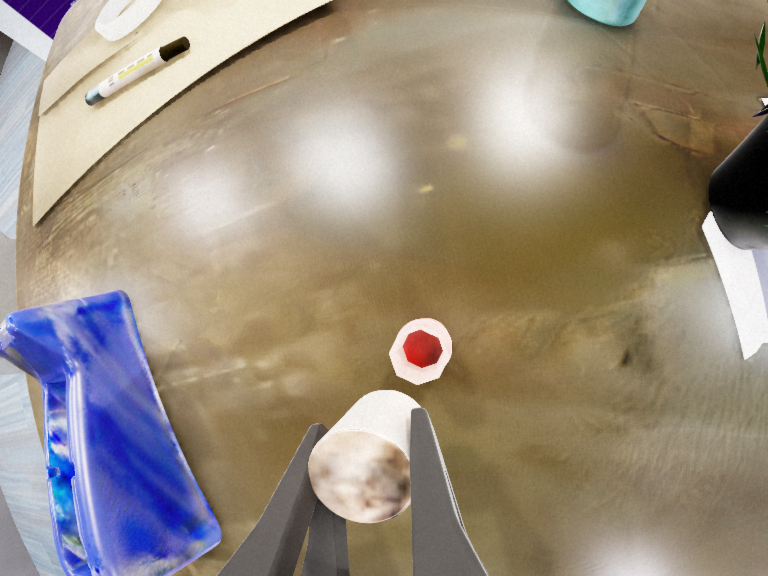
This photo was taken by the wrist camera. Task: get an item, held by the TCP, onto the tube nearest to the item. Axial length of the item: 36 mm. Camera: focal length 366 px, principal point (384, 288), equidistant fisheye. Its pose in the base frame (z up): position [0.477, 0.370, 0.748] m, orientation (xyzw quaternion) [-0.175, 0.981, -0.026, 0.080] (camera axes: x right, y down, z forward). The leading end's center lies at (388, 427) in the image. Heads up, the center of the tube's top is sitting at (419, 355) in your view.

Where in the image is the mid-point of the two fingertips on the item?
(371, 425)
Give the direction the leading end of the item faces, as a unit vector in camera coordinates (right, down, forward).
[0.19, 0.02, 0.98]
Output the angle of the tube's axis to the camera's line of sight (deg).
7
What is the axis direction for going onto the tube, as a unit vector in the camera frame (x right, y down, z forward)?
[0.15, 0.08, 0.99]
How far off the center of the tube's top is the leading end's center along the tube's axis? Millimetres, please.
Unclear when looking along the axis: about 3 to 17 mm. A side view would settle it.
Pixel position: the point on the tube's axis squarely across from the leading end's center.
(416, 359)
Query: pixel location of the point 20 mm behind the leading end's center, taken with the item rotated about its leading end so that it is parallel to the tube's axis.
(377, 449)
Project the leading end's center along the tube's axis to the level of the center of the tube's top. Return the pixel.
(393, 417)
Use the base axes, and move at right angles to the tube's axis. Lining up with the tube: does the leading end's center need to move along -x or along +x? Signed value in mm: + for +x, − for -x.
-0.5
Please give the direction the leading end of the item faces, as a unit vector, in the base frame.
[-0.02, -0.07, -1.00]
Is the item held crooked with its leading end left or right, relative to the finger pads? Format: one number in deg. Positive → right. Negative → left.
1
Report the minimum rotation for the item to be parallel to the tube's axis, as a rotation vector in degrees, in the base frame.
[4, -1, 0]
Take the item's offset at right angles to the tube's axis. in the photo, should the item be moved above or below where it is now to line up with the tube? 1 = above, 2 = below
1
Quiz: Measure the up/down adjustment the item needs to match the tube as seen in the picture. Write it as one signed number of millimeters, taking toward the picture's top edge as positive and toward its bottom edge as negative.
+22.4 mm
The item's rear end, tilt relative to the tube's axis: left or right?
Left
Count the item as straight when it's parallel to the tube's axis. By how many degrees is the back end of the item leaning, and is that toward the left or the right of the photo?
2°, toward the left.
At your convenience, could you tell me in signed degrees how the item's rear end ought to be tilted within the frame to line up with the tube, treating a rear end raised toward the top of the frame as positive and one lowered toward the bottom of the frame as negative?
+3°
